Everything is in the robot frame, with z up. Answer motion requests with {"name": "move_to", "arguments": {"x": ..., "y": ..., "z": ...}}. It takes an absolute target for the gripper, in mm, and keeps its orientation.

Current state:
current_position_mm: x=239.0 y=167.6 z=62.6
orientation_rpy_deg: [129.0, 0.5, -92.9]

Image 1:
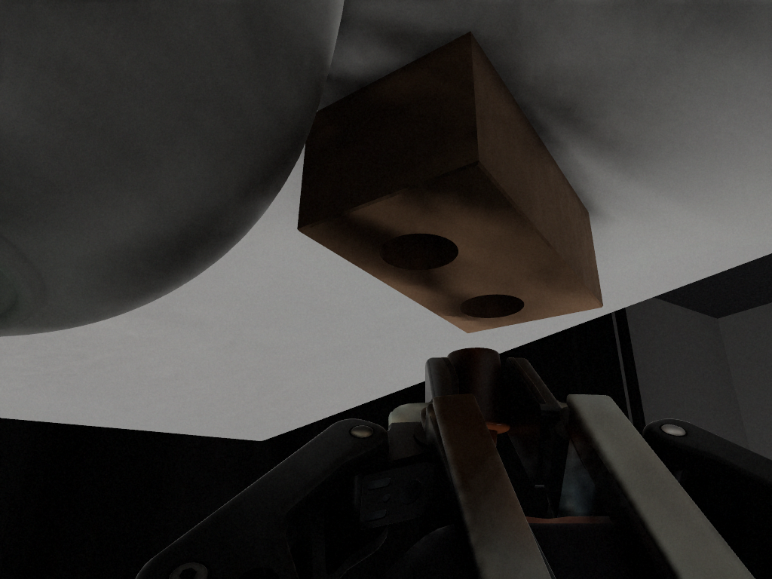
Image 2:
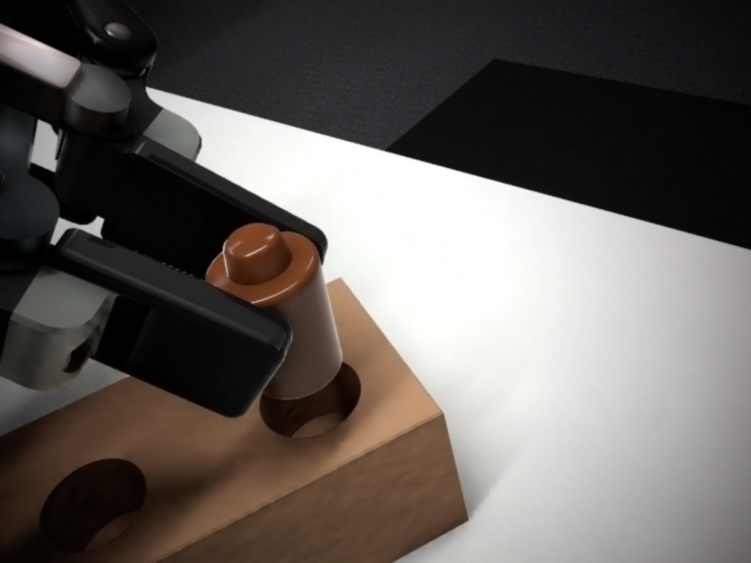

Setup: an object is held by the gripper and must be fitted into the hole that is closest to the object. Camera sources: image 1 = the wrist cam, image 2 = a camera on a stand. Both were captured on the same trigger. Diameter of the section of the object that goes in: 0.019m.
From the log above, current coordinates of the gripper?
x=239.0 y=167.6 z=62.6
